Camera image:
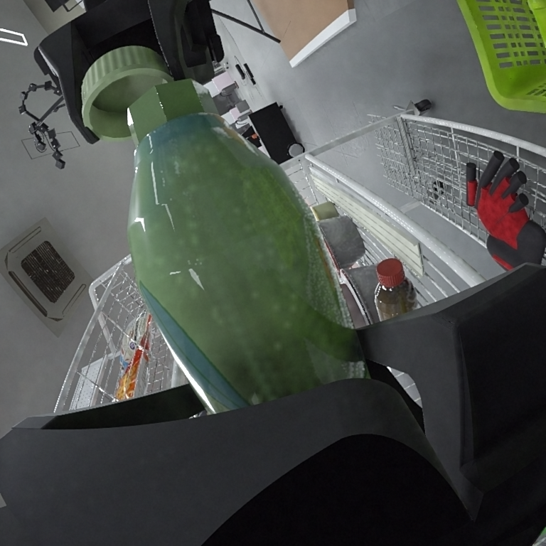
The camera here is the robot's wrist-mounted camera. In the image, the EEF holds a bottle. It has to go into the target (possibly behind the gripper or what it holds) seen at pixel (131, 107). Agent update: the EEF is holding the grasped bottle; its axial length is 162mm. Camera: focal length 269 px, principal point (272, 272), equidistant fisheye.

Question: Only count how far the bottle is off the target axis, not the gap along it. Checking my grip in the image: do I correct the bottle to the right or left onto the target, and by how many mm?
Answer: Left, 10.6 mm
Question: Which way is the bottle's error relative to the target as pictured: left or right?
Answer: Right
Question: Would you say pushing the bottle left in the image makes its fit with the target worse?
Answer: No
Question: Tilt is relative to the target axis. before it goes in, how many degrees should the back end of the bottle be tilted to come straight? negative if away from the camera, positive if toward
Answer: +12°
